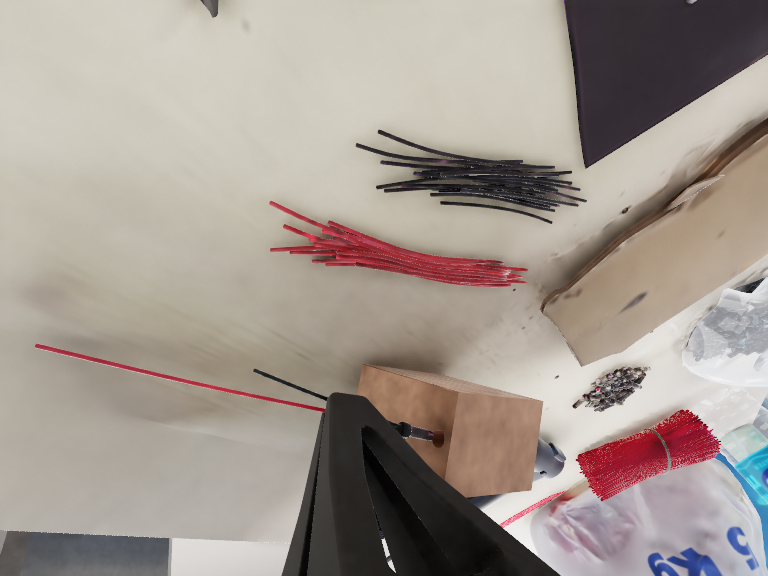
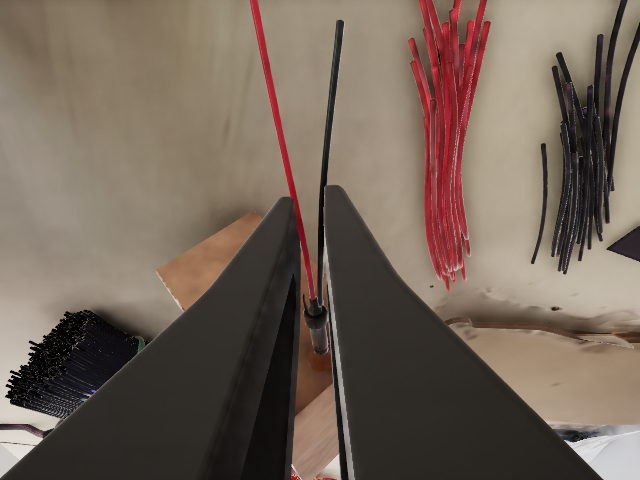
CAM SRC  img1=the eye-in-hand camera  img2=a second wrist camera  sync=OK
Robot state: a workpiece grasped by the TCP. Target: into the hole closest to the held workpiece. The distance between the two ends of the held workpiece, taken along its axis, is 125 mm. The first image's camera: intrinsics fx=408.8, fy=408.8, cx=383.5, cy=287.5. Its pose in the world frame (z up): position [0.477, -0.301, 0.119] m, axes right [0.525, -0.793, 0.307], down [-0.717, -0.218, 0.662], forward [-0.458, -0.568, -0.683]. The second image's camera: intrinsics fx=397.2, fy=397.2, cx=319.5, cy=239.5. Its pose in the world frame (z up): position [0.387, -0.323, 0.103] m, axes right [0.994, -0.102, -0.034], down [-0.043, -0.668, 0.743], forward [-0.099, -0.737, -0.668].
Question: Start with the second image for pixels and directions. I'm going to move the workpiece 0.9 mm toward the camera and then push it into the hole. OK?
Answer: Not yet. Swing the workpiece's back end 3 degrees left and 11 degrees toward the camera, pivoting on its leading end. Then make that move, and slide it straight in.

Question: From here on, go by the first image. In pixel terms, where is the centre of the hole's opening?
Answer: (438, 438)

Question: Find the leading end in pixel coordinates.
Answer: (432, 436)

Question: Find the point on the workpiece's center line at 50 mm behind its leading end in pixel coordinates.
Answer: (311, 407)

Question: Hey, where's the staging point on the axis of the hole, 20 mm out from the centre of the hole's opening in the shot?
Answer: (397, 437)

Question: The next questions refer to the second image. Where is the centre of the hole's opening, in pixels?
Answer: (322, 359)

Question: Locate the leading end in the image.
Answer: (321, 351)

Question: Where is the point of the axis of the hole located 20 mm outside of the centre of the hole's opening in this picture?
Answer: (313, 318)

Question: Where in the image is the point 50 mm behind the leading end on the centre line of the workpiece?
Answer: (296, 172)

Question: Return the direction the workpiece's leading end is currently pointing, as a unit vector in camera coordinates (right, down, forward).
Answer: [0.09, 0.80, 0.59]

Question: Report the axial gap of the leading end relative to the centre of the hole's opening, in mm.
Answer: 2.8 mm

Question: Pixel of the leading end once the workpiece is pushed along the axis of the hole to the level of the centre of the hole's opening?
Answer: (322, 356)

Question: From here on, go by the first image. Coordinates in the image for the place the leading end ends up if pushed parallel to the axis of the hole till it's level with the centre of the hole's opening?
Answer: (437, 436)
